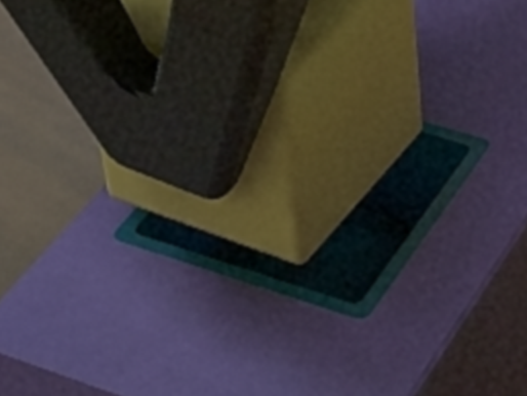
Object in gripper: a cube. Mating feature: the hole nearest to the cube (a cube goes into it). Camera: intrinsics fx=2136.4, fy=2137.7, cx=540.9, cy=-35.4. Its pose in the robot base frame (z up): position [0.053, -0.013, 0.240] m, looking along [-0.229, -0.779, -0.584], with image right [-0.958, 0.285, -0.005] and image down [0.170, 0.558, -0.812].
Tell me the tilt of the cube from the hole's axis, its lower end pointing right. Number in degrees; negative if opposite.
1
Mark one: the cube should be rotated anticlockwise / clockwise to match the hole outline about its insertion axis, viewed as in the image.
anticlockwise
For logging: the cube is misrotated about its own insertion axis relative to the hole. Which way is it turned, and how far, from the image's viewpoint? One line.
clockwise 4 degrees
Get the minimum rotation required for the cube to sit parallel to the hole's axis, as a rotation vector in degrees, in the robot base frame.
[-1, -1, 0]
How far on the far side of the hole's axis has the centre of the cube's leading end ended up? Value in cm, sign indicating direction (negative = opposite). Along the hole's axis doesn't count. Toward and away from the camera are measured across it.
0.07
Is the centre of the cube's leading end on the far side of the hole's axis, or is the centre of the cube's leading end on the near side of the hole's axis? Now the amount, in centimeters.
far side, 0.07 cm
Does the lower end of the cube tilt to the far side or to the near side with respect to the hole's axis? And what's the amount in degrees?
near side, 1 degree
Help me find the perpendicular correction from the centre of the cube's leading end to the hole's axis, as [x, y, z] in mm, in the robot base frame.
[-3.8, 1.2, 0.0]
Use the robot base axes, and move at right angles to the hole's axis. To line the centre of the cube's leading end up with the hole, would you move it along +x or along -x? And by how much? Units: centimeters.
-x, 0.38 cm
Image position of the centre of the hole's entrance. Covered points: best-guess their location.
(306, 188)
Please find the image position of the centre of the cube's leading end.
(268, 164)
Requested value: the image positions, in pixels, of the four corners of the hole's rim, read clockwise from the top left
(260, 84), (472, 146), (358, 305), (131, 232)
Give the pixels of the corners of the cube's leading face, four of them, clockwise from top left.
(105, 198), (238, 69), (425, 130), (302, 270)
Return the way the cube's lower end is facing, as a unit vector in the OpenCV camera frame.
[0.02, 0.82, 0.57]
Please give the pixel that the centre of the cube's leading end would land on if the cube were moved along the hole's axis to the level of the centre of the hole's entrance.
(270, 188)
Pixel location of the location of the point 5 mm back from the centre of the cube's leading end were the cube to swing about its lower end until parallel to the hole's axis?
(264, 129)
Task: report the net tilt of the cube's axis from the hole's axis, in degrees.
1 degree
